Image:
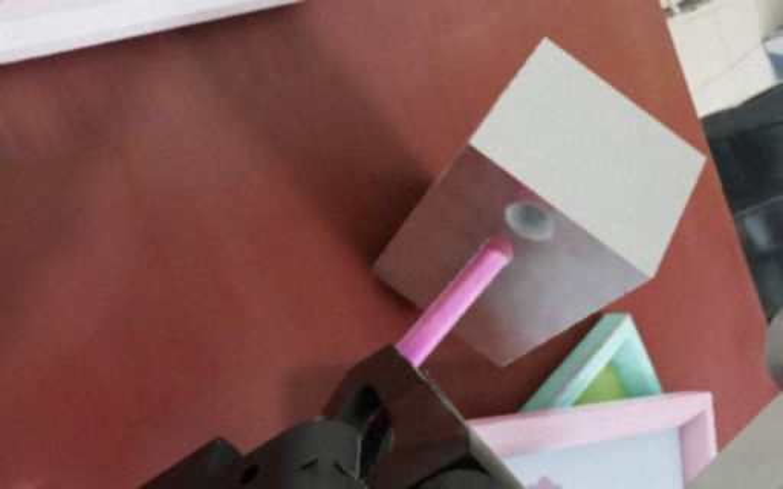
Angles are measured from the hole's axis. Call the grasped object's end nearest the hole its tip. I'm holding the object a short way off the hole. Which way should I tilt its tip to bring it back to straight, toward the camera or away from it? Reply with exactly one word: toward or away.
away
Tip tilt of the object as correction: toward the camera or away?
As correction, the tip should be tilted 11.9° away from the camera.
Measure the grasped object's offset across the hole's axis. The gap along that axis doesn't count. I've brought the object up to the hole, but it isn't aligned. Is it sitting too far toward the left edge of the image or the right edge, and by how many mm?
The left edge, 2.6 mm
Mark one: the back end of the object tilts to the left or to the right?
left
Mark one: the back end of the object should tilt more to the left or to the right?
right
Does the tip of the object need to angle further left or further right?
Further left
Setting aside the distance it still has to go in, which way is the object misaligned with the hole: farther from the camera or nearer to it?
Farther
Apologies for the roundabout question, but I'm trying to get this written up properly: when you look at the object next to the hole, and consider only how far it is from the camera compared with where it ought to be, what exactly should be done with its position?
Move it closer to the camera
